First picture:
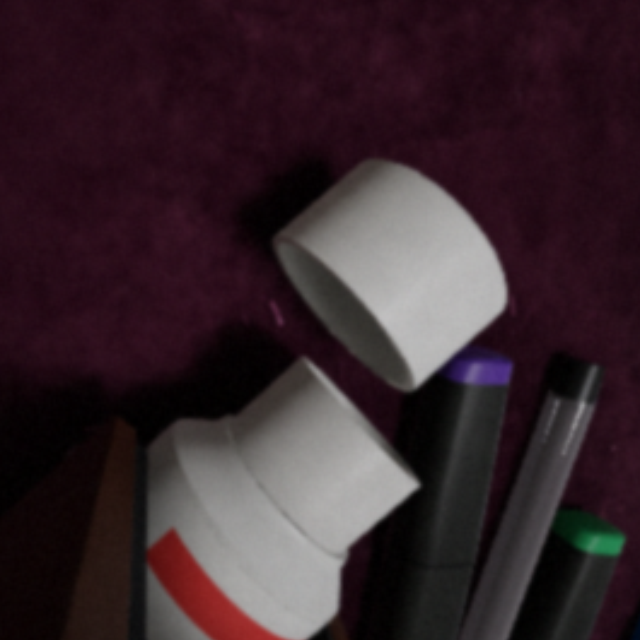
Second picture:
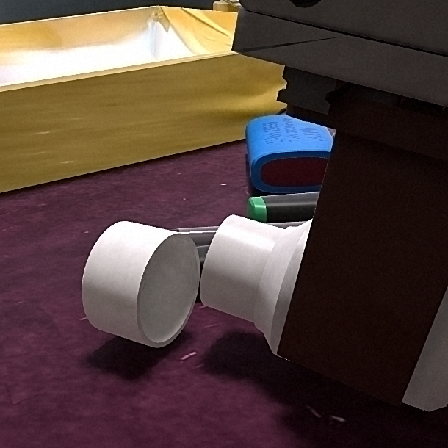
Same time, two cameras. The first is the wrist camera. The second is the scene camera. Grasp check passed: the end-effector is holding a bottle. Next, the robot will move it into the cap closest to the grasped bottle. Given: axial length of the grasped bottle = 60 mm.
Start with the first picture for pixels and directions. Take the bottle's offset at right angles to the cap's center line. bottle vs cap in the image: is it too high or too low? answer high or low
low
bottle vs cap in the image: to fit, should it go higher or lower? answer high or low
high
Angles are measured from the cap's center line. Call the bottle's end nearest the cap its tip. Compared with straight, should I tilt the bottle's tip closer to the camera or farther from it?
Farther from the camera.
